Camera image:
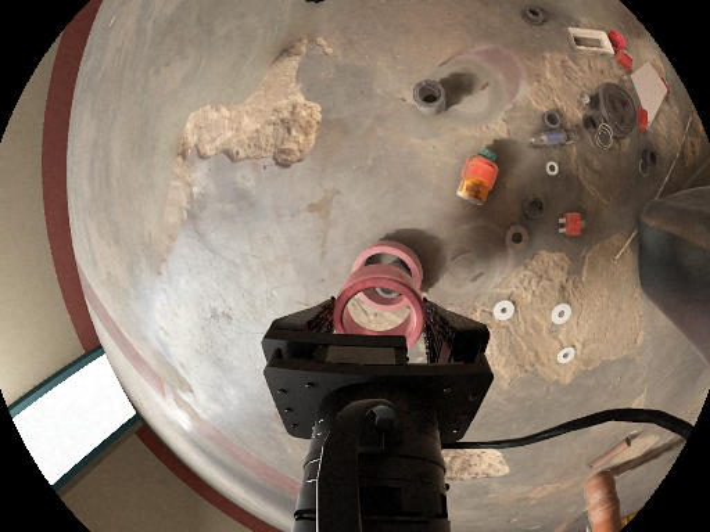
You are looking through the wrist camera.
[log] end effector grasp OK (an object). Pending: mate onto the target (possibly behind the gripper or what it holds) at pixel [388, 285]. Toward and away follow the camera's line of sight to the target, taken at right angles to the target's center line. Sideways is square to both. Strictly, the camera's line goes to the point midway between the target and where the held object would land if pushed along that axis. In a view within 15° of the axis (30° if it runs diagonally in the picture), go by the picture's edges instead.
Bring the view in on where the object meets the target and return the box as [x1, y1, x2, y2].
[290, 210, 430, 350]
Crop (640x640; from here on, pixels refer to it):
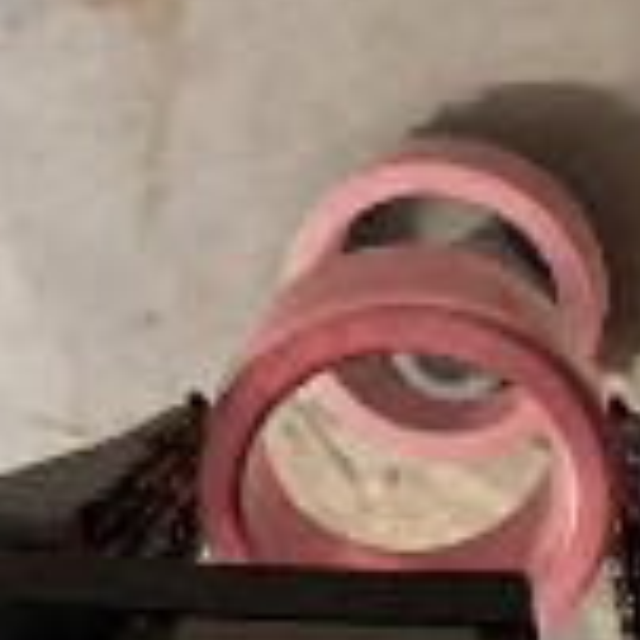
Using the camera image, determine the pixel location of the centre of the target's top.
[451, 341]
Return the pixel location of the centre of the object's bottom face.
[409, 424]
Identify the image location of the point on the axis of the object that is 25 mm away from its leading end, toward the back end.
[408, 493]
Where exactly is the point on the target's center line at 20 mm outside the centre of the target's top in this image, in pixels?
[429, 381]
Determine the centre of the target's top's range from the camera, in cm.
25.0 cm
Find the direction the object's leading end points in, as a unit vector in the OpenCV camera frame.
[0.09, -0.32, 0.94]
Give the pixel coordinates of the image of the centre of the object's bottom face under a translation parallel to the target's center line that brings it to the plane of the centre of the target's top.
[453, 343]
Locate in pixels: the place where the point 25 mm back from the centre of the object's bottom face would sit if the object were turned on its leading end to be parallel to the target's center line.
[371, 492]
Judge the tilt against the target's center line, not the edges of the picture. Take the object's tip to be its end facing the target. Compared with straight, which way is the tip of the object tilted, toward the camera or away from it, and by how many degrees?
Away from the camera, 6°
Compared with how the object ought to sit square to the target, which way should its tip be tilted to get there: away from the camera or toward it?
Toward it
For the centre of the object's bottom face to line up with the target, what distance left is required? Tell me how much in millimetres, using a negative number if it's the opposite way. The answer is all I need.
+1
